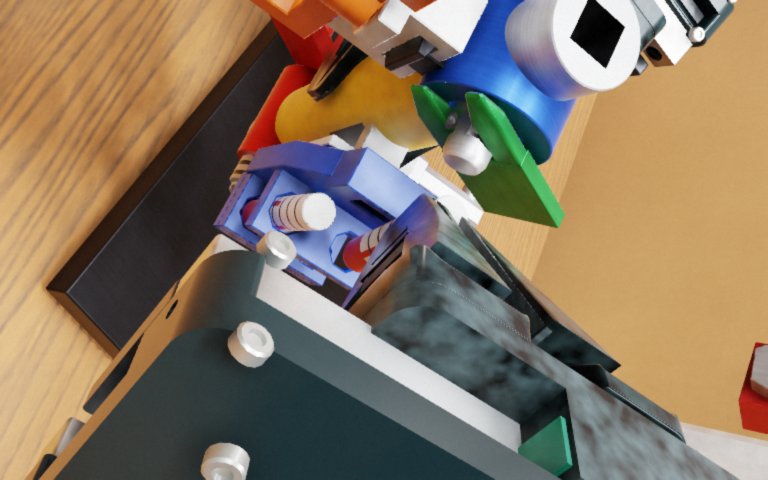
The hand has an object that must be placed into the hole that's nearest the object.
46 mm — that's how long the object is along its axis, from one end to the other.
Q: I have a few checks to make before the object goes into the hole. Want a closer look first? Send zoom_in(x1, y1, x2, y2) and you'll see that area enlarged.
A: zoom_in(280, 210, 390, 320)
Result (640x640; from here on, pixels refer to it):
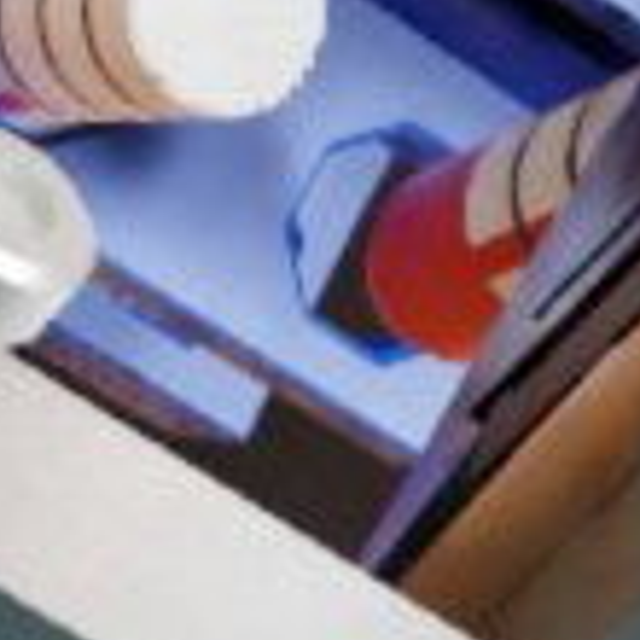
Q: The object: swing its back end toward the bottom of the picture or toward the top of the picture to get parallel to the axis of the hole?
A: Down
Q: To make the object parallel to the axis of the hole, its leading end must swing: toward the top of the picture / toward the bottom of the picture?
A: Up
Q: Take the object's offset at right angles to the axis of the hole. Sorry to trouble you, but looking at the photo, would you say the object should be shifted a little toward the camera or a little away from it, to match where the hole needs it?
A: away
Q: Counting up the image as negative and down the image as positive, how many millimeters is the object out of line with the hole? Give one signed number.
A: +1.5 mm
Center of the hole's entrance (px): (393, 243)
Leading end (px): (432, 278)
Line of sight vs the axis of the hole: 27°
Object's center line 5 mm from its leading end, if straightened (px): (485, 281)
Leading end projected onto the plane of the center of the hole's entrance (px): (343, 275)
